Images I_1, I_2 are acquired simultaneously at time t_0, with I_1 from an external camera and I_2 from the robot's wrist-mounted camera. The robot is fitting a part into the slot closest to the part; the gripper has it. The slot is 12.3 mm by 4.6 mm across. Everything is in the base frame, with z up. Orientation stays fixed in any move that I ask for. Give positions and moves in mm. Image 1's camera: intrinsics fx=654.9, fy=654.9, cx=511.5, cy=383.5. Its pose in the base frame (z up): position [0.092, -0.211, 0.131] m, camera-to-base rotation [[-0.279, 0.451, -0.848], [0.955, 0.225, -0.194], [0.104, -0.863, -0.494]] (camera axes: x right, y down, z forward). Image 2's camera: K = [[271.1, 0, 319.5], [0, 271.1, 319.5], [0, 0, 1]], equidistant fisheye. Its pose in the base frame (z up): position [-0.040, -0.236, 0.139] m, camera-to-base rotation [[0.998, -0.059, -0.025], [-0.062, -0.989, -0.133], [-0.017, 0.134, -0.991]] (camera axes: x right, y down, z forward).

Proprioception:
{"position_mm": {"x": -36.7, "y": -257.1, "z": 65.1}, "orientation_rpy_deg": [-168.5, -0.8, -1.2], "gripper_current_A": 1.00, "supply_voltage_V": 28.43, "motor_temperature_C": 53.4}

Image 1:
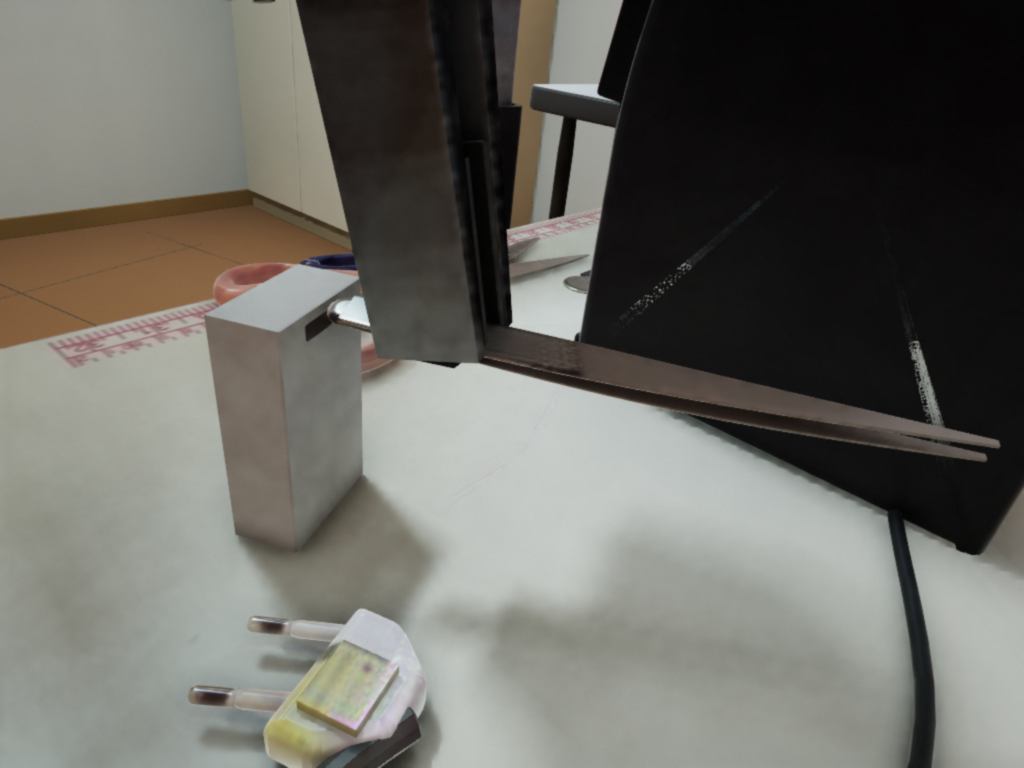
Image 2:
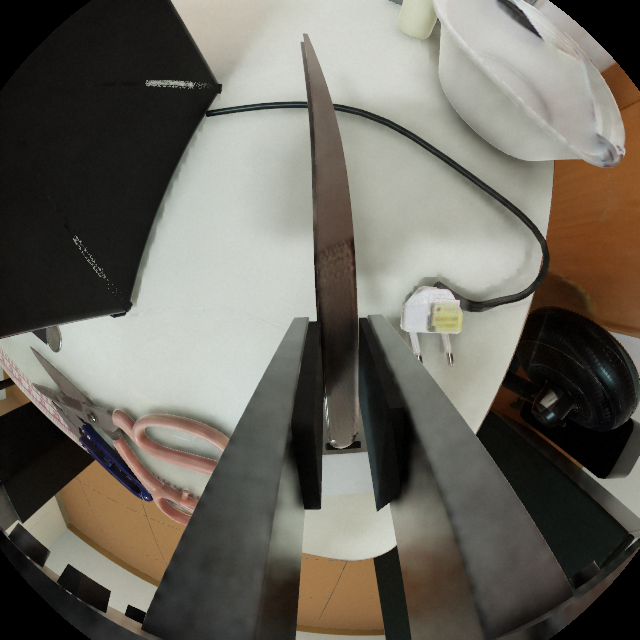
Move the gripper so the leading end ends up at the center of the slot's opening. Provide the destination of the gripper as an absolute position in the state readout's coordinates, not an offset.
{"x": -36.5, "y": -259.9, "z": 59.7}
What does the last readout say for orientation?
[-168.5, -0.8, -1.2]
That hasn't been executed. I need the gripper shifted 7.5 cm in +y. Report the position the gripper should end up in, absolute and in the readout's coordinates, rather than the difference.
{"x": -36.7, "y": -182.1, "z": 65.1}
